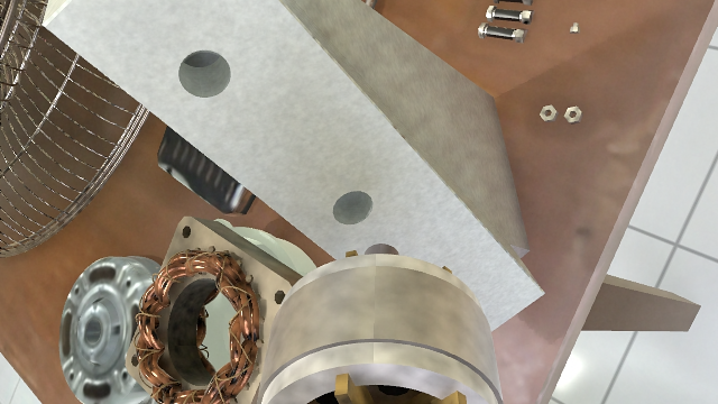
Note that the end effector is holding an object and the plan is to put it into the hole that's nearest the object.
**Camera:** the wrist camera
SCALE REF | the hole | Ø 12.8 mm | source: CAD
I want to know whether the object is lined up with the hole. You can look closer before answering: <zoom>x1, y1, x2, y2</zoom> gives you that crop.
<zoom>270, 130, 530, 390</zoom>
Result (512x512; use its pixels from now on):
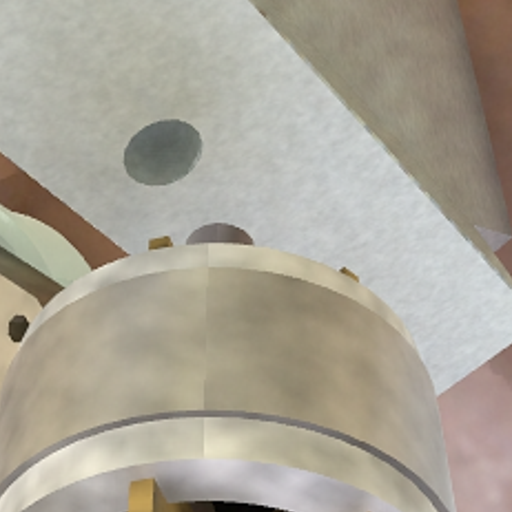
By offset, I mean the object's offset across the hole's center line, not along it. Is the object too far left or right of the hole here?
right
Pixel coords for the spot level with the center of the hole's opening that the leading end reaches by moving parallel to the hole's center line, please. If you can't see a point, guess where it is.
[167, 139]
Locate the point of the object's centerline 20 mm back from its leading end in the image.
[218, 354]
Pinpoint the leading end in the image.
[219, 249]
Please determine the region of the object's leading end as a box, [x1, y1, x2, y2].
[184, 222, 255, 275]
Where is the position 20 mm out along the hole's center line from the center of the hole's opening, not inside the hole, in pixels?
[200, 233]
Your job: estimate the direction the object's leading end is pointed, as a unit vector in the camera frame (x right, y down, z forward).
[0.04, -0.60, 0.80]
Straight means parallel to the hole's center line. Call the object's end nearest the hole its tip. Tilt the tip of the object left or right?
Left
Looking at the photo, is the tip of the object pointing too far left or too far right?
It's pointing too far right.
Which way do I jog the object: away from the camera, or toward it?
away
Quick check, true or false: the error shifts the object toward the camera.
True
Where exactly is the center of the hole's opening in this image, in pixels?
[163, 153]
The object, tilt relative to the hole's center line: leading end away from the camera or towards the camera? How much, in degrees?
6.2° away
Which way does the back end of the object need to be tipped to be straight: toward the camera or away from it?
The back end needs to be tipped away from the camera.
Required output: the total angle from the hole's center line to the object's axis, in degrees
18.1
